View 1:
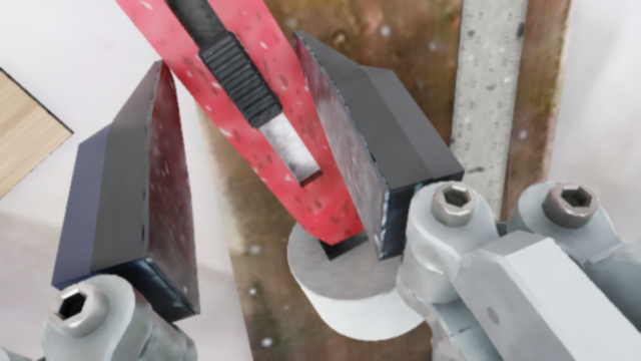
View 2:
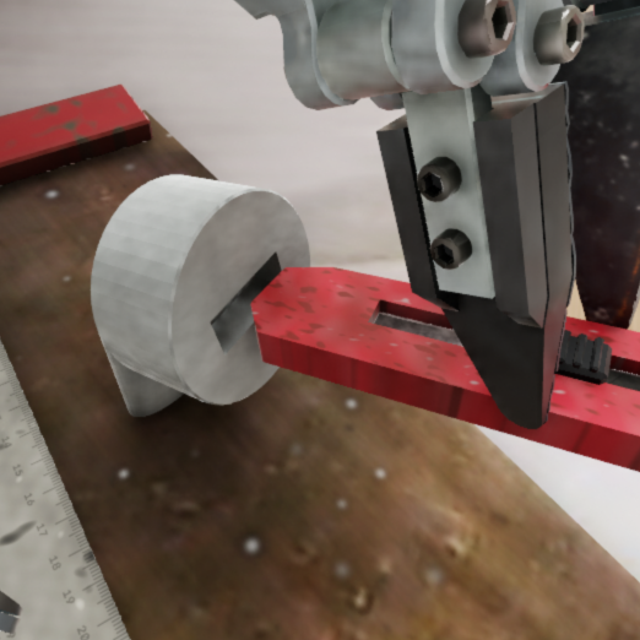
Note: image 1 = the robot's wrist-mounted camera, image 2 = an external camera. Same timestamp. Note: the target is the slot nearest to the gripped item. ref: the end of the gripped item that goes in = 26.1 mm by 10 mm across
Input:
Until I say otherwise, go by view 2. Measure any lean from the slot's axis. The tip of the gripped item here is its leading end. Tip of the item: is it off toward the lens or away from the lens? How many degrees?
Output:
Toward the lens, 10.2°

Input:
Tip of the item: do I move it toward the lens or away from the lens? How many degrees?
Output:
Away from the lens, 10.2°

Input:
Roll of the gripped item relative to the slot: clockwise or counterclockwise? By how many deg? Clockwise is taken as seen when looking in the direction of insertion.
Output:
Clockwise, 3.5°

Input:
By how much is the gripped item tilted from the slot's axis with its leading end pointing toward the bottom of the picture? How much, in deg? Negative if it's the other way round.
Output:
+1.9

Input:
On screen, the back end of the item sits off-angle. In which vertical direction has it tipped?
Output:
Up
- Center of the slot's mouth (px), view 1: [357, 231]
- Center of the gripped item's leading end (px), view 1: [354, 225]
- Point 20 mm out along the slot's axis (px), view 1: [341, 193]
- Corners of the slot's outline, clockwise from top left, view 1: [318, 239], [383, 204], [398, 223], [329, 261]
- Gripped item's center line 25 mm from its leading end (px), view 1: [321, 175]
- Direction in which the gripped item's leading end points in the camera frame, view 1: [0.48, 0.70, 0.53]
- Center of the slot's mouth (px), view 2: [250, 302]
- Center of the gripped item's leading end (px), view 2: [262, 305]
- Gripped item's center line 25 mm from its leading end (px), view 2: [357, 331]
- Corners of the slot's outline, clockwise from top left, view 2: [276, 251], [285, 285], [224, 355], [210, 322]
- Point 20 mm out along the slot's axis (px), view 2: [317, 322]
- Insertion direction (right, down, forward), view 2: [-0.81, -0.30, 0.51]
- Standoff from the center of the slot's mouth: 3.9 mm
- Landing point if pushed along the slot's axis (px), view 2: [250, 302]
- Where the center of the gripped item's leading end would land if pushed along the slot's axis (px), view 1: [357, 232]

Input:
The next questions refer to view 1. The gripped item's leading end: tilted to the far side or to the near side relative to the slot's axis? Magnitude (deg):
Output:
Near side, 5.7°

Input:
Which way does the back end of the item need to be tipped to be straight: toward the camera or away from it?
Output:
The back end needs to be tipped toward the camera.
